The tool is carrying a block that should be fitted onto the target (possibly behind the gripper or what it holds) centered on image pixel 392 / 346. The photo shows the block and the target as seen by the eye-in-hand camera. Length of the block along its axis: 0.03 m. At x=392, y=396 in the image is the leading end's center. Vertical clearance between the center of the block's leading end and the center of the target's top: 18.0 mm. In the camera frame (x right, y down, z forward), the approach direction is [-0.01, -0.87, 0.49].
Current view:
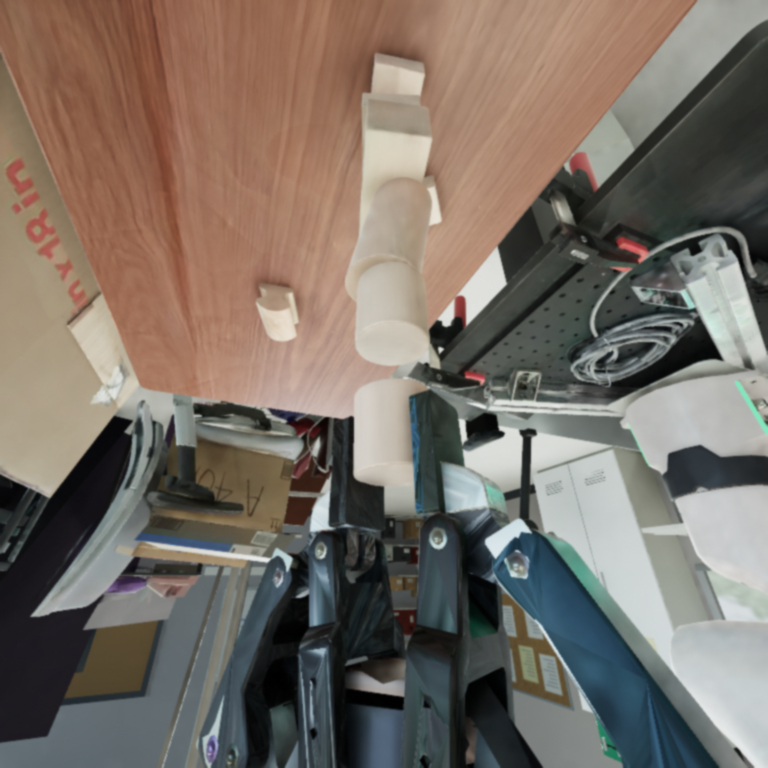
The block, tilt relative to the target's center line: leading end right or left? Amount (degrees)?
Left, 1°

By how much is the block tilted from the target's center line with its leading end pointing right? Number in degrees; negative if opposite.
-1

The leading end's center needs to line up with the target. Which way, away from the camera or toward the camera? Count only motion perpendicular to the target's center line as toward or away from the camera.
Toward

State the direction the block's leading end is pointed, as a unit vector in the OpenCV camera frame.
[-0.03, -0.87, 0.49]

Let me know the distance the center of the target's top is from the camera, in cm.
13.4 cm

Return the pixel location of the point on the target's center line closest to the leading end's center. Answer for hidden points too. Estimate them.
x=393, y=387

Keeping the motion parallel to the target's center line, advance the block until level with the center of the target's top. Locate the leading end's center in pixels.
x=392, y=356

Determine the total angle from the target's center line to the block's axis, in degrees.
1°
